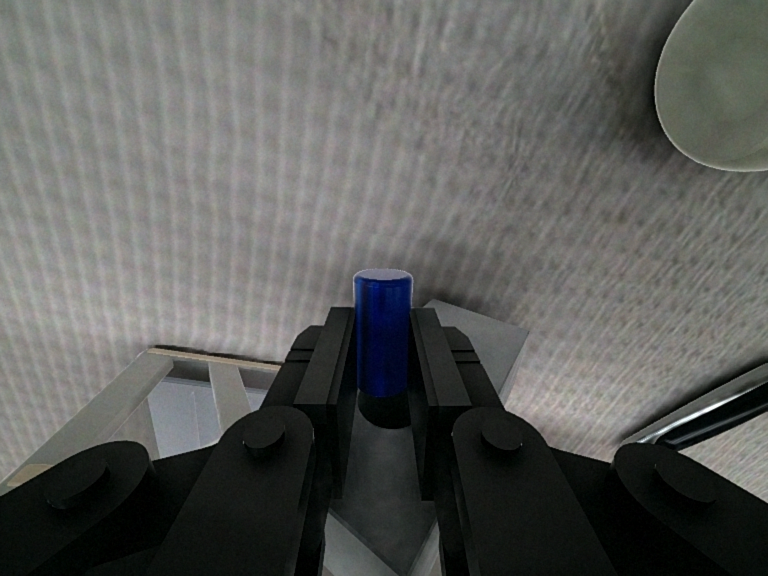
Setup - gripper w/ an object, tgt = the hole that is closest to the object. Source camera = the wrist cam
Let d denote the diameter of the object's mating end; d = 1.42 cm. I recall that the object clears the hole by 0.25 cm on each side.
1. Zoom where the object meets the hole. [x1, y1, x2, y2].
[240, 270, 490, 520]
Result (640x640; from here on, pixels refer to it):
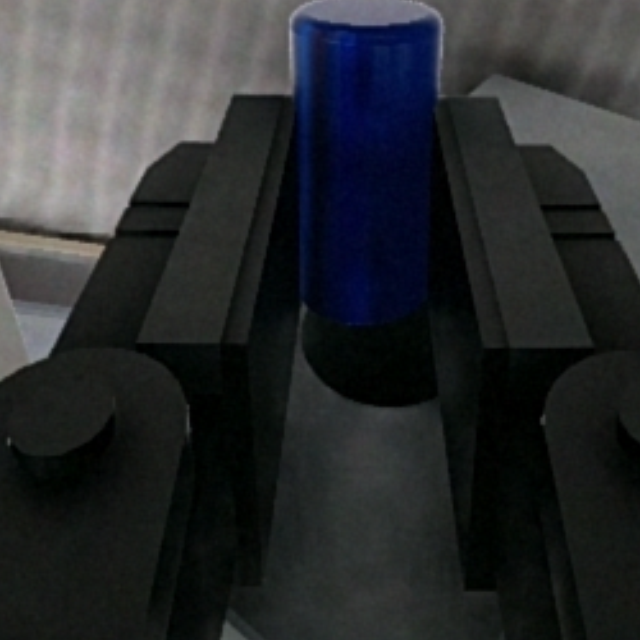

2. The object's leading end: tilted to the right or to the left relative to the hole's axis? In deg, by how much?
Right, 1 degree

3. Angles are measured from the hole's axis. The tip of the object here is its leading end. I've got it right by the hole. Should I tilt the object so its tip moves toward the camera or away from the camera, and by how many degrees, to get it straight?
Tip away from the camera, 11°

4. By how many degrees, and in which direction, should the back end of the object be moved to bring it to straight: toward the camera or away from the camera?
11°, toward the camera
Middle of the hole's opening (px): (387, 332)
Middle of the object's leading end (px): (362, 285)
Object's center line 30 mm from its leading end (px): (366, 12)
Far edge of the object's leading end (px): (365, 251)
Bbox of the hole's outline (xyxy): [300, 270, 474, 407]
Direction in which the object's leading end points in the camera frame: [-0.01, 0.96, 0.27]
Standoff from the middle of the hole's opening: 7 mm
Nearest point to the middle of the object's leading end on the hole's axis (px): (390, 284)
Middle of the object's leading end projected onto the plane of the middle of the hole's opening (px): (361, 333)
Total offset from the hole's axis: 3 mm
